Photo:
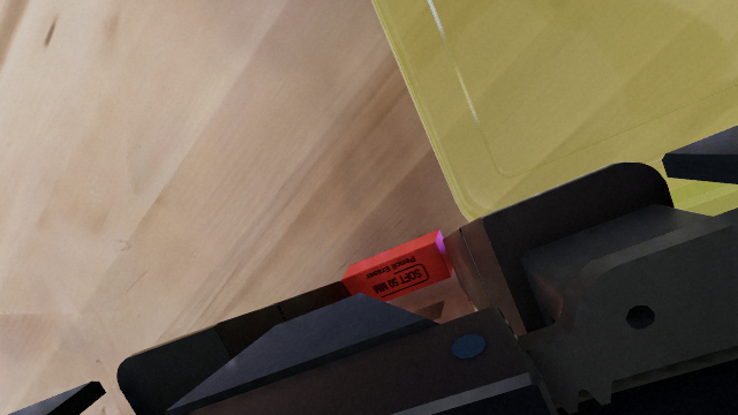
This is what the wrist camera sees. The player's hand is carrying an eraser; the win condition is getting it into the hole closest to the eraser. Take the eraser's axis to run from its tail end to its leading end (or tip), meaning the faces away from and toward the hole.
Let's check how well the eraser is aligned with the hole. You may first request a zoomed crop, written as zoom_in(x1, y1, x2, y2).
zoom_in(300, 195, 520, 415)
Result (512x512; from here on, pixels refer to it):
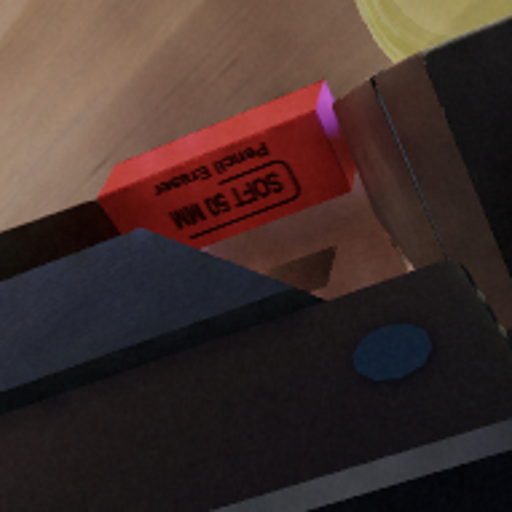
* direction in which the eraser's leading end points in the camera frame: [0.43, 0.77, 0.47]
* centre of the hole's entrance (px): [222, 303]

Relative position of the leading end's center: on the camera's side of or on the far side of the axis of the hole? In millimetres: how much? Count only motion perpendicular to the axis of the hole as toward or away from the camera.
3.3 mm to the far side
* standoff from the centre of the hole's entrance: 11.5 mm
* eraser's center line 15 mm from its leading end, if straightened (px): [220, 147]
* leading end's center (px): [252, 214]
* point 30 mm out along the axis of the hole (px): [153, 170]

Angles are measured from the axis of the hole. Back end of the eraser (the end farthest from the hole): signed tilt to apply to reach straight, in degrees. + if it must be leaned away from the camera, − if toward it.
13°
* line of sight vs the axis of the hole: 54 deg
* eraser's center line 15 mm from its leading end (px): [221, 159]

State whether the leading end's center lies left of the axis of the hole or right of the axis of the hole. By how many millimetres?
12.3 mm right
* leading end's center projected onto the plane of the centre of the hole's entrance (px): [276, 263]
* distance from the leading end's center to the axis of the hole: 12.7 mm
